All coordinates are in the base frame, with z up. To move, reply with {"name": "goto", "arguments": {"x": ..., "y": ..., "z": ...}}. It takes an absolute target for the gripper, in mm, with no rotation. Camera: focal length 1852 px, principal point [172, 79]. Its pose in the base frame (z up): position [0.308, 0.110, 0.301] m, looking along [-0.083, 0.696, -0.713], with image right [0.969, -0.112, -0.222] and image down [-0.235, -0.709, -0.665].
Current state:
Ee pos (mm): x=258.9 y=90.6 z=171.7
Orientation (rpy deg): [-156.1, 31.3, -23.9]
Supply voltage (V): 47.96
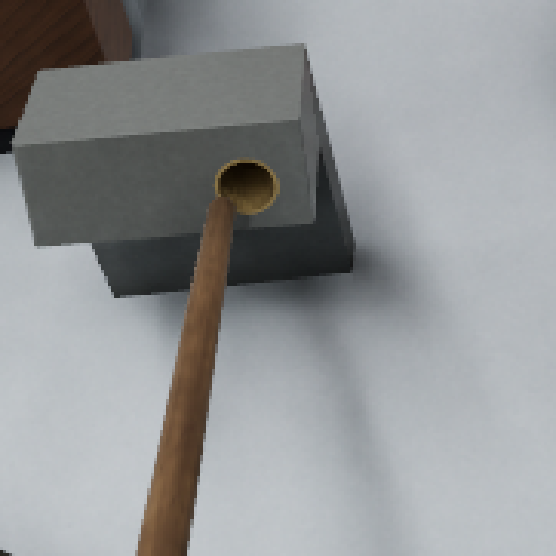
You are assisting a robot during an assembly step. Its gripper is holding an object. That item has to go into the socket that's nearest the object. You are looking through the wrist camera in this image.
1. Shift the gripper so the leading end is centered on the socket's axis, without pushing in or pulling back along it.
{"name": "goto", "arguments": {"x": 263.1, "y": 90.8, "z": 173.8}}
